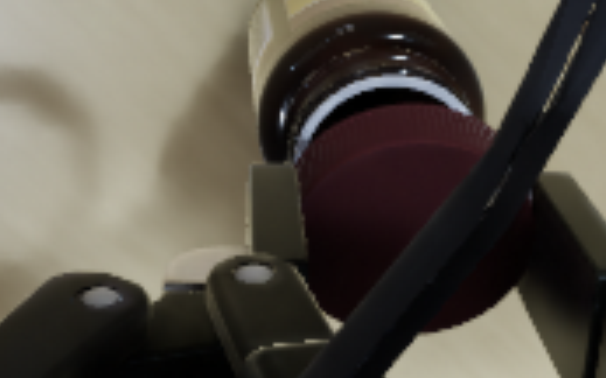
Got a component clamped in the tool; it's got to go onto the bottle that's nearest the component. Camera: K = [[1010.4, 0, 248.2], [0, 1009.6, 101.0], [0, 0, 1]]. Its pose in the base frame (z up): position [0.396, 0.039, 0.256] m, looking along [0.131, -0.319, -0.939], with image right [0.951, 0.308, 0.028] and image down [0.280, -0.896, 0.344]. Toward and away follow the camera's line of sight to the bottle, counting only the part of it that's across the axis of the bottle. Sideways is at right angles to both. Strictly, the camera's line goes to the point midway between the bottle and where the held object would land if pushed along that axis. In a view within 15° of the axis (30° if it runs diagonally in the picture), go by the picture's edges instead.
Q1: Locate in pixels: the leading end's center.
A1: [402, 205]
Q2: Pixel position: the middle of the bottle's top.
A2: [389, 167]
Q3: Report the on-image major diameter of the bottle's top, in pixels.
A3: 194 px
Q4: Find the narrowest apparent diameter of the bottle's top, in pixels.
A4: 173 px
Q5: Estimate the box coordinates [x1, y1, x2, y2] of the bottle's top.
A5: [292, 76, 484, 252]
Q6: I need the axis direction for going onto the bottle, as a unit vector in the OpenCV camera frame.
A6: [-0.03, -0.34, 0.94]
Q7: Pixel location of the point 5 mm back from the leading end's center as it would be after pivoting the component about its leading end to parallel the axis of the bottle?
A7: [408, 219]
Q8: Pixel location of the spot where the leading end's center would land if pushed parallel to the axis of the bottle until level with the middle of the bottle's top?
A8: [388, 169]
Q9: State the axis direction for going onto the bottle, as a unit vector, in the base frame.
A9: [0.00, 0.00, -1.00]
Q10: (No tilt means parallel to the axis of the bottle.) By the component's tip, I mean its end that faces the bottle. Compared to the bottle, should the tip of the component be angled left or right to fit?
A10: Left.
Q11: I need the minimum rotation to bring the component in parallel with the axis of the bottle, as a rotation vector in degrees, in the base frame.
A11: [-11, -2, 0]
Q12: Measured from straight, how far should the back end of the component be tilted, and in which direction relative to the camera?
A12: 10.2°, toward the camera
